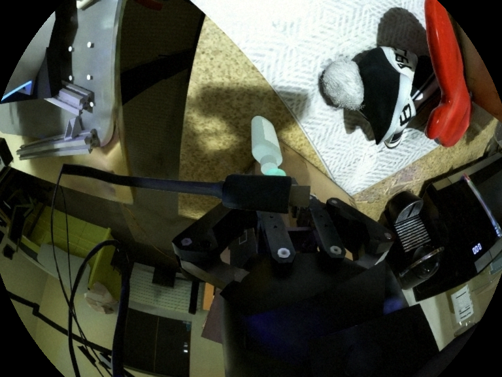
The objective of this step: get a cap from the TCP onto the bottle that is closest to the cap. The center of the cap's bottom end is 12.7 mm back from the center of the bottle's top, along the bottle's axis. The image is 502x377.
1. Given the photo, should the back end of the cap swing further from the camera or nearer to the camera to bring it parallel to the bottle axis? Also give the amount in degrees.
Nearer, 1 degree

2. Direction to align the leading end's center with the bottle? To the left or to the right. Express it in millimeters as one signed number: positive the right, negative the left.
-4.3

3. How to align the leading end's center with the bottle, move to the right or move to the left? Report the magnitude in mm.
Left, 4.3 mm
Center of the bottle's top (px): [269, 169]
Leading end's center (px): [274, 176]
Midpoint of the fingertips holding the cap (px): [275, 186]
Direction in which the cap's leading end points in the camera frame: [-0.02, -0.73, 0.68]
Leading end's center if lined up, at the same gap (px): [270, 177]
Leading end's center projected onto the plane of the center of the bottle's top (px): [273, 168]
